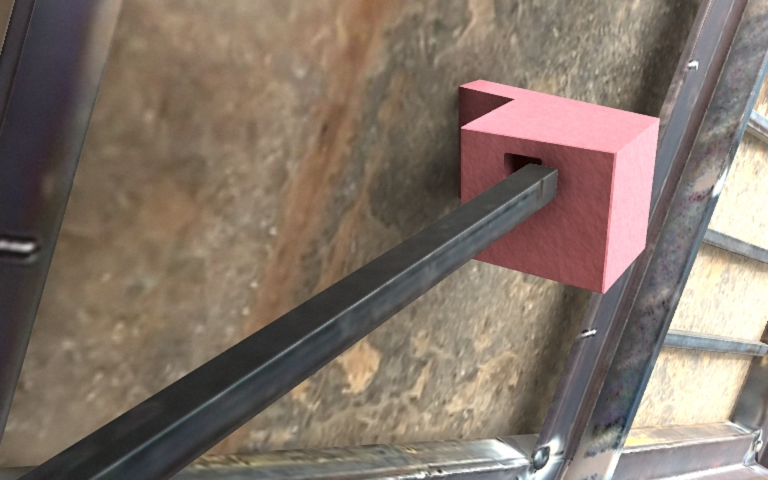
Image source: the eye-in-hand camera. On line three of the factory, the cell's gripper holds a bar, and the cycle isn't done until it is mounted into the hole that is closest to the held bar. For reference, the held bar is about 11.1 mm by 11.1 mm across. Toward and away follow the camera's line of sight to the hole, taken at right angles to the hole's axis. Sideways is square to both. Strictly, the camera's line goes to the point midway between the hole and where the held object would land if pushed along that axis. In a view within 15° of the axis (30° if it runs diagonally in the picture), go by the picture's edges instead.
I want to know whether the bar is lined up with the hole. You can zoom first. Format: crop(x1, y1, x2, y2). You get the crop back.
crop(470, 110, 620, 260)
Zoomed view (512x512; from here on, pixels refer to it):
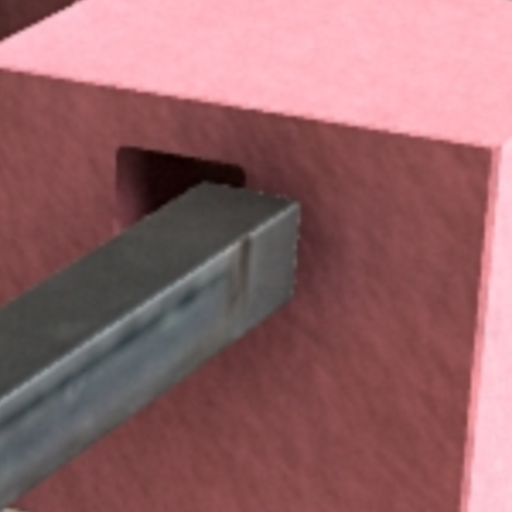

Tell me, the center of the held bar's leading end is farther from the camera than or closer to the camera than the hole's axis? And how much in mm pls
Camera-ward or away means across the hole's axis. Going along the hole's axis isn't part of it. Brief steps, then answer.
Leading end at (248, 240), hole at (177, 221)
Gap along the axis ≈ 1.7 mm
Pushed straight in, it lands at (255, 235)
Its miss has a component of 55.6 px closer to the camera
Scale that way ≈ 8.42 px/mm
Offset = 55.6 / 8.42 = 6.6 mm
Answer: 6.6 mm closer

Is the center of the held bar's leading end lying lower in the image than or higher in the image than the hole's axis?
Lower

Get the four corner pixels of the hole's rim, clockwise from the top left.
(116, 143), (246, 166), (239, 300), (113, 274)

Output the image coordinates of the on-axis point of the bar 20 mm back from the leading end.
(155, 302)

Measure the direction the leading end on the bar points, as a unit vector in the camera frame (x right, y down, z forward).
[0.59, -0.35, 0.72]

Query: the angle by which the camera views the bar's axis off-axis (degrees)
31

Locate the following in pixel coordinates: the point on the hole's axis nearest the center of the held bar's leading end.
(170, 227)
